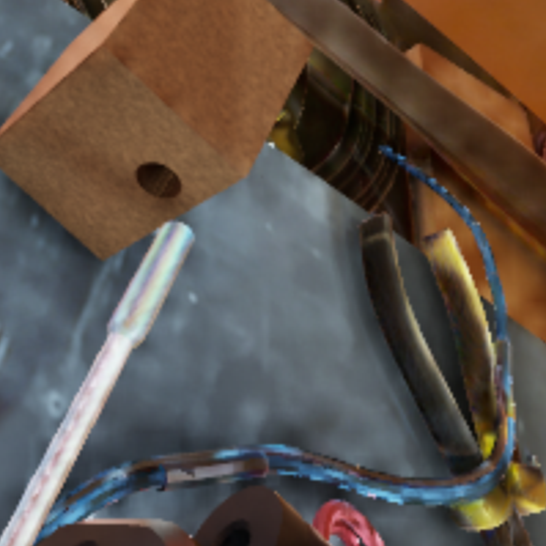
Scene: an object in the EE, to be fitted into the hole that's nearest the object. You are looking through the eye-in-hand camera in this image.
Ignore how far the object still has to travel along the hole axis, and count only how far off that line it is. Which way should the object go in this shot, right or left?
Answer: It should go left.
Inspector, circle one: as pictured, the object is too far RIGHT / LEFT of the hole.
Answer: Right
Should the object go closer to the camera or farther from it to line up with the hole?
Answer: Closer
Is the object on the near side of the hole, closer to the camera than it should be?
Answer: No
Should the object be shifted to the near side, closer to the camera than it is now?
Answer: Yes
